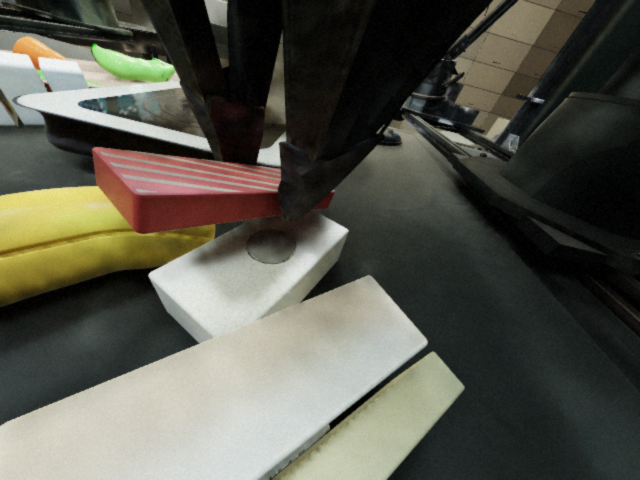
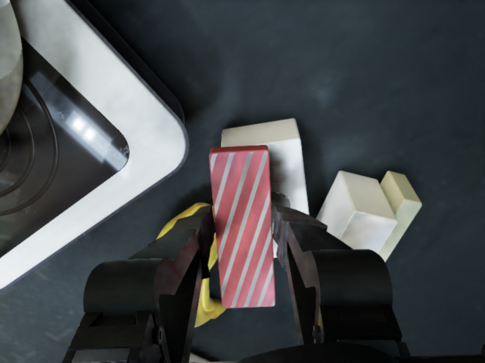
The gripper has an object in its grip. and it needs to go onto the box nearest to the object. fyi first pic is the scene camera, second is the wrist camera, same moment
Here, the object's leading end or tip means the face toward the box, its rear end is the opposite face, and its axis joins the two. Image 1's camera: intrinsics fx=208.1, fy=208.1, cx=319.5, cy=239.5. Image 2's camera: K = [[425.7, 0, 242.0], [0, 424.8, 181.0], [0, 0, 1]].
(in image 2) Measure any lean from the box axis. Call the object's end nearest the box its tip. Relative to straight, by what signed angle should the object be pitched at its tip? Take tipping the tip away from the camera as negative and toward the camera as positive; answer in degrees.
+16°

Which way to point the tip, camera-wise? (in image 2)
Toward the camera.

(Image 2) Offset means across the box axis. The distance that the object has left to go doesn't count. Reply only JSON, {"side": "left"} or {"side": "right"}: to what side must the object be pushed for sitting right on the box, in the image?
{"side": "right"}

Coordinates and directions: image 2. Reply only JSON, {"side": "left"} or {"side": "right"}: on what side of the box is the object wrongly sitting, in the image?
{"side": "left"}

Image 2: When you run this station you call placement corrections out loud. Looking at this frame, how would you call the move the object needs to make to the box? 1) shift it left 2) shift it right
2
